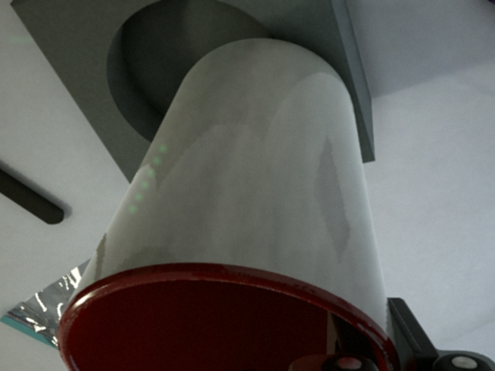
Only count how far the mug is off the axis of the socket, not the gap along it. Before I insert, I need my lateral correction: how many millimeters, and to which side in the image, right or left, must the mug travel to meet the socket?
26 mm, left
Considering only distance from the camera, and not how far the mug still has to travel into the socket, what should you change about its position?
Move it closer to the camera
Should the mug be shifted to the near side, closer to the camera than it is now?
Yes
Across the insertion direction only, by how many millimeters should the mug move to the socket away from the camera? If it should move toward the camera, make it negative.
-4 mm
